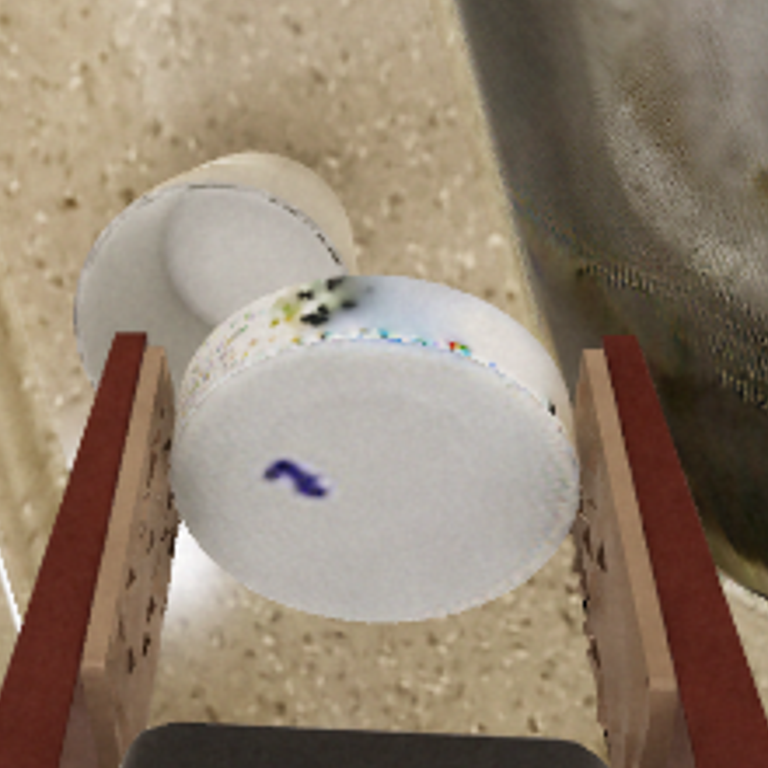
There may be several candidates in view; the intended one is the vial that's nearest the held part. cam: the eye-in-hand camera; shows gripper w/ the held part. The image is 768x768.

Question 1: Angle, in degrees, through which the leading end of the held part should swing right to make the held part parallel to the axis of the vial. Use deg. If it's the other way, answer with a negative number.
8
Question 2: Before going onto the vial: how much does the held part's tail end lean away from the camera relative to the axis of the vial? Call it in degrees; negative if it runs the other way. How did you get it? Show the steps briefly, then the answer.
Leading end at (371, 425)
10 mm back along its center line: (371, 495)
If it were straight, that would be at (369, 458)
The difference has a component of 38.0 px away from the camera
At about 9.29 px/mm, that's 38.0 / 9.29 = 4.1 mm
Its tail end leans asin(4.1 / 10) = 24° that way, so its leading end points toward the camera
Answer: 24
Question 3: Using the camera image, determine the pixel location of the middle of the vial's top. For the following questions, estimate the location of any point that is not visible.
(214, 323)
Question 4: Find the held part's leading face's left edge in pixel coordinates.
(180, 386)
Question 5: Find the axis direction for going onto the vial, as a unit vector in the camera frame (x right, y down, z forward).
[0.13, -0.12, 0.98]
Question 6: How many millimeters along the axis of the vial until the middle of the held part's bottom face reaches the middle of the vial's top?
28.8 mm
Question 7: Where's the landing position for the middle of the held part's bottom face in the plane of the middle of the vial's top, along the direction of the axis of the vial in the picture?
(375, 351)
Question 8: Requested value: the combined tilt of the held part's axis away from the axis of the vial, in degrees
26°
